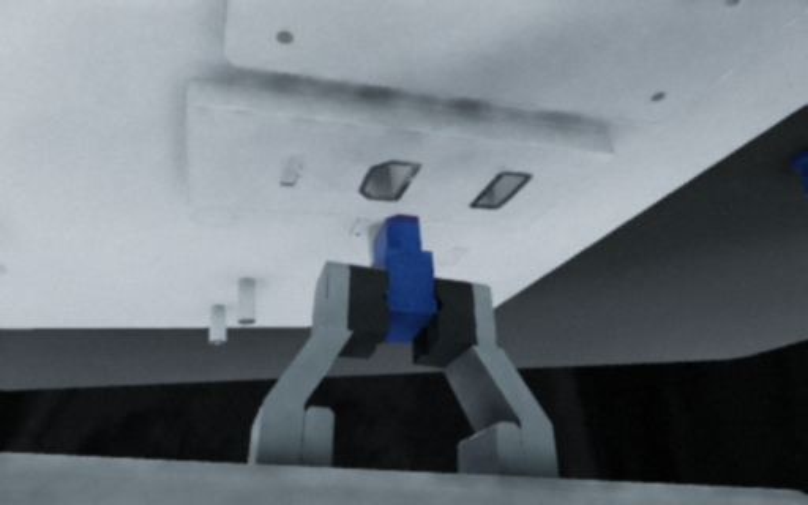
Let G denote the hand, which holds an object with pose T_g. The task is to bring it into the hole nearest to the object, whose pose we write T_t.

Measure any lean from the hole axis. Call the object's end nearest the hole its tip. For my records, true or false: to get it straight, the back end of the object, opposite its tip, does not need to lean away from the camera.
False
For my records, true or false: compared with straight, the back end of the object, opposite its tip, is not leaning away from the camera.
True
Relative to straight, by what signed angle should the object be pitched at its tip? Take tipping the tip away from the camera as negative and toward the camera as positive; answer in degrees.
+6°
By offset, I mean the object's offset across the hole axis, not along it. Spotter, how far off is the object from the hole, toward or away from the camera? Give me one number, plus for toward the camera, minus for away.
+7.2 mm
